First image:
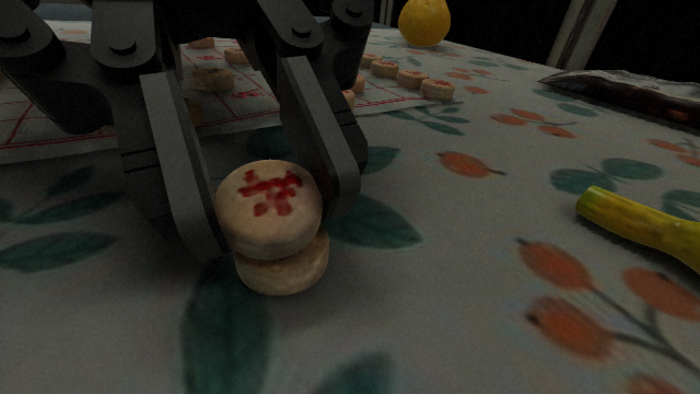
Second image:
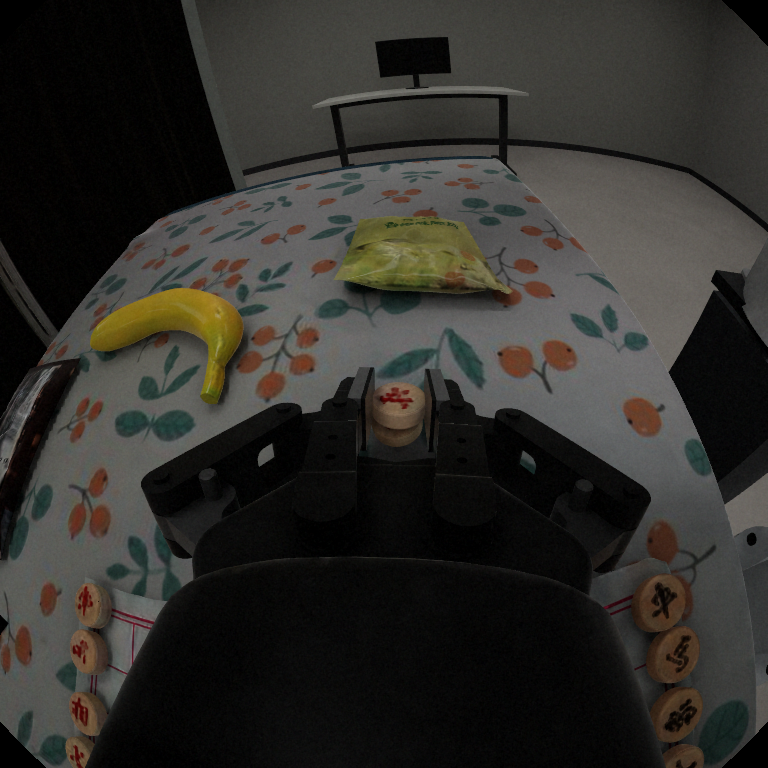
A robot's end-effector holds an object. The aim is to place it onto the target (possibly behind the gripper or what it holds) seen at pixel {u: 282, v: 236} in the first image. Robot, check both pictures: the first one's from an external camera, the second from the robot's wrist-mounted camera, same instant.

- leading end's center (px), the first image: (272, 217)
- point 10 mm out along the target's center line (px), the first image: (280, 205)
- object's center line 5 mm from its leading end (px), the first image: (270, 206)
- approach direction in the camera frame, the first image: [-0.09, 0.82, 0.57]
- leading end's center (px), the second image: (398, 413)
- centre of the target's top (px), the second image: (396, 415)
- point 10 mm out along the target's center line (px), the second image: (393, 403)
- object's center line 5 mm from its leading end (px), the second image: (398, 404)
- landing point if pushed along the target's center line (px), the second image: (399, 419)
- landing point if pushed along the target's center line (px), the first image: (273, 233)

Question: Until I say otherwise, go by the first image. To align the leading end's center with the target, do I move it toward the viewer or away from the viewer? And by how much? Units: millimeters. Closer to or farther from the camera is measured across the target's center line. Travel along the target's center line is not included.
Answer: toward, 2 mm

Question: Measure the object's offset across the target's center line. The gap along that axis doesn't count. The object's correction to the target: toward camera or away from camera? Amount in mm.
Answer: Toward camera, 2 mm.

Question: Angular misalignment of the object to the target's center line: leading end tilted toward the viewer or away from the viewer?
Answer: away

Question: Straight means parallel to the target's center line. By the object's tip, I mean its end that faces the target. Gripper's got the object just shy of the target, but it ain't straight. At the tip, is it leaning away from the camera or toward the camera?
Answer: Away

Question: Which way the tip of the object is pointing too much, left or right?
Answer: It points too much to the right.

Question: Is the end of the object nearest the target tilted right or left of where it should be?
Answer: right

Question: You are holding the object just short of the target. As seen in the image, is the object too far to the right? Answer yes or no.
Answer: No

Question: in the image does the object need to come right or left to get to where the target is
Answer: right
